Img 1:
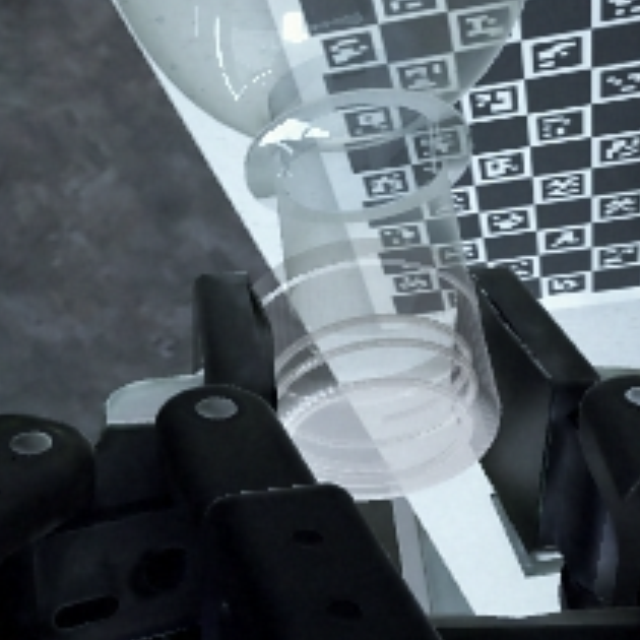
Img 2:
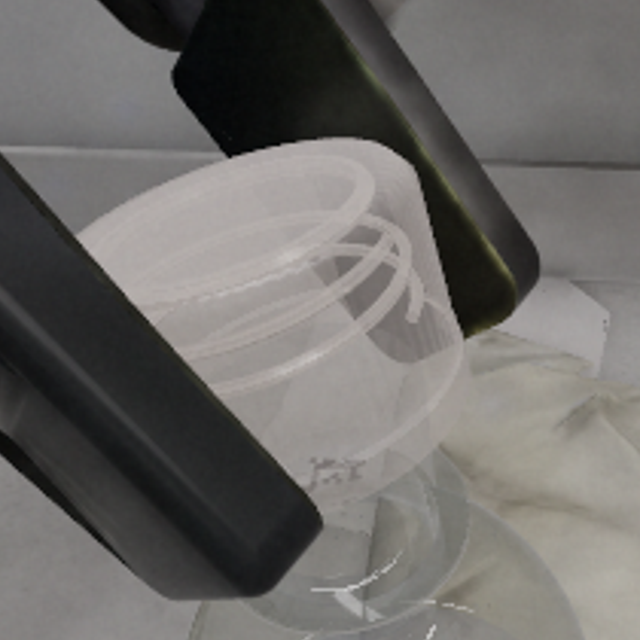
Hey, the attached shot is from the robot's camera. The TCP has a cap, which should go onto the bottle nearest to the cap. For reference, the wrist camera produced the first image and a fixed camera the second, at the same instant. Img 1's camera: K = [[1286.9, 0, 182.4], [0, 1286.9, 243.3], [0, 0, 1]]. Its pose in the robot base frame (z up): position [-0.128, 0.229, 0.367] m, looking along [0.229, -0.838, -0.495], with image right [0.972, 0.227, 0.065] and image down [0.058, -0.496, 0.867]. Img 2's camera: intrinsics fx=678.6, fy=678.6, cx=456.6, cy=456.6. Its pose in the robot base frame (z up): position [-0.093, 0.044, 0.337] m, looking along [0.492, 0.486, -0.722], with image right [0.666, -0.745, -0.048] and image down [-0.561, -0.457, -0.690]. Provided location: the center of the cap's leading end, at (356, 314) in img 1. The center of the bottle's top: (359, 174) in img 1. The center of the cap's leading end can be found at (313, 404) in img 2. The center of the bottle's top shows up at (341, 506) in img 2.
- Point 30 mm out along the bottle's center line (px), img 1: (391, 376)
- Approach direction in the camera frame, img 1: [-0.06, -0.87, 0.49]
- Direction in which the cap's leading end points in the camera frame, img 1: [-0.04, -0.76, 0.65]
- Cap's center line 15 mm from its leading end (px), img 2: (248, 262)
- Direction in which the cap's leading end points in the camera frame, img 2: [0.22, 0.72, 0.66]
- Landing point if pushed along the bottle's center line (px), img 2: (347, 530)
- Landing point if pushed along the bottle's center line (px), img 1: (337, 186)
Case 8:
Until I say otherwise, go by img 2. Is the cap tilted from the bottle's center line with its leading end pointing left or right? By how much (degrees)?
Right, 8°
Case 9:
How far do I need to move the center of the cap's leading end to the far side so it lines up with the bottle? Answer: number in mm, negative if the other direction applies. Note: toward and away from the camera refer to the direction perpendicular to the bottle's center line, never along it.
3.8
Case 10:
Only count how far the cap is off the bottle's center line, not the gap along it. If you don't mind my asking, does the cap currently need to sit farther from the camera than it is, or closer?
farther
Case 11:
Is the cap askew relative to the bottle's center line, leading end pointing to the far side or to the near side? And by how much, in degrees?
Near side, 7°
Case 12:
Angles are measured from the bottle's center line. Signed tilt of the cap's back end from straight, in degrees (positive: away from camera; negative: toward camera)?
+7°
